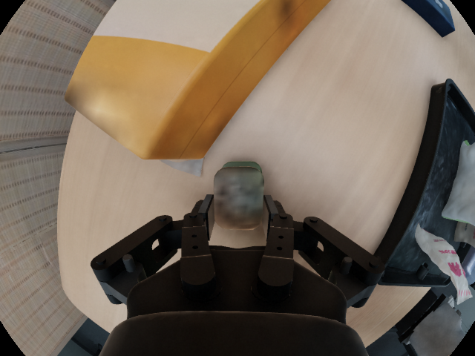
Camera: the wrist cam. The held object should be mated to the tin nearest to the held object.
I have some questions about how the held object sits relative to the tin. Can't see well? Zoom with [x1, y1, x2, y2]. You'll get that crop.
[160, 110, 280, 230]
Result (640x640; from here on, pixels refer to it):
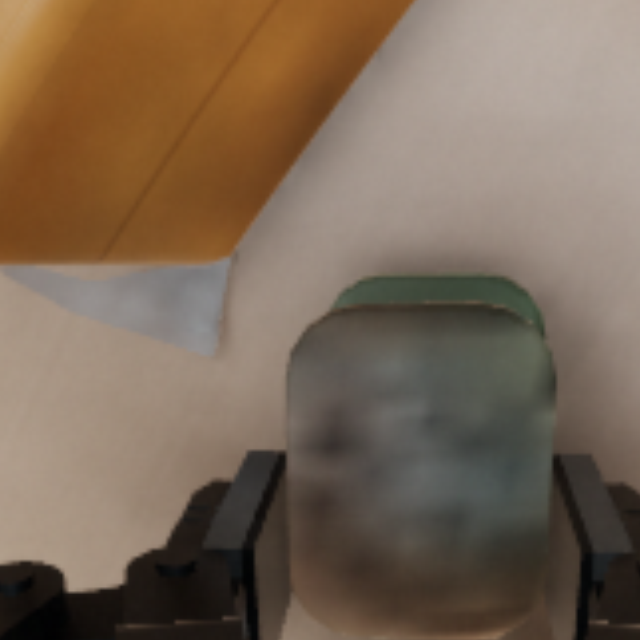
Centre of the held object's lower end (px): [418, 475]
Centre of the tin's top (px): [431, 424]
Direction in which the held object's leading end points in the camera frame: [0.02, -0.23, 0.97]
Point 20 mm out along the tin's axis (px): [423, 459]
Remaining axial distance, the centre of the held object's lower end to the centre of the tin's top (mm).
Unclear from this far: roughly 19 to 38 mm. A closer look would help.
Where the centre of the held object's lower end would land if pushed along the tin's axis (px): [429, 425]
